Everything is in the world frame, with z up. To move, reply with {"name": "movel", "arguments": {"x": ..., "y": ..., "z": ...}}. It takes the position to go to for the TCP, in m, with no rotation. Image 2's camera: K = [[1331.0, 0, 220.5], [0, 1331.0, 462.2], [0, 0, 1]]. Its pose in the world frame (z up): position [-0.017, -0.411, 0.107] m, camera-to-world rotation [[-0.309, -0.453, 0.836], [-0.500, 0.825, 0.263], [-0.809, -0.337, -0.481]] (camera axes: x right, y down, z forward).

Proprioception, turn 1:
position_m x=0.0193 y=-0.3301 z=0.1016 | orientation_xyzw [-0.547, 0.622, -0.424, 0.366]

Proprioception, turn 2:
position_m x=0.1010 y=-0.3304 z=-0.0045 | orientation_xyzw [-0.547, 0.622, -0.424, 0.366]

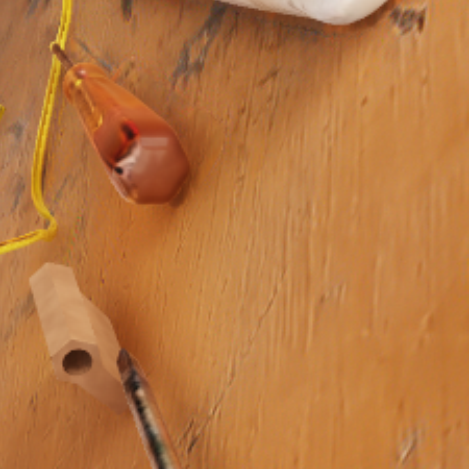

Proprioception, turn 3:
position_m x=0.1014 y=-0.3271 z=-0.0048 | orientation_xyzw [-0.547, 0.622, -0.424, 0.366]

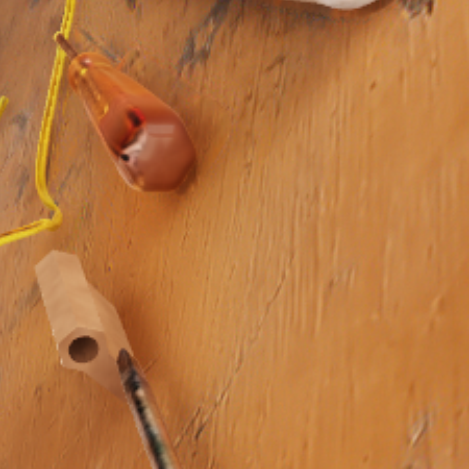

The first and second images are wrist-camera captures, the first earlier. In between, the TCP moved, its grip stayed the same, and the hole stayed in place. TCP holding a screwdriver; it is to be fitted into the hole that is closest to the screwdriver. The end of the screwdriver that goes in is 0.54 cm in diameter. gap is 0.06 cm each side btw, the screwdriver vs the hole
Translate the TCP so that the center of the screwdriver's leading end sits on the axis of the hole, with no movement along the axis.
{"name": "movel", "arguments": {"x": 0.1019, "y": -0.3234, "z": 0.0025}}
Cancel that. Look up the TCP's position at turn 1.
x=0.0193 y=-0.3301 z=0.1016
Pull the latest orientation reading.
[-0.547, 0.622, -0.424, 0.366]
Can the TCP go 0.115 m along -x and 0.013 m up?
{"name": "movel", "arguments": {"x": -0.0136, "y": -0.3271, "z": 0.0082}}
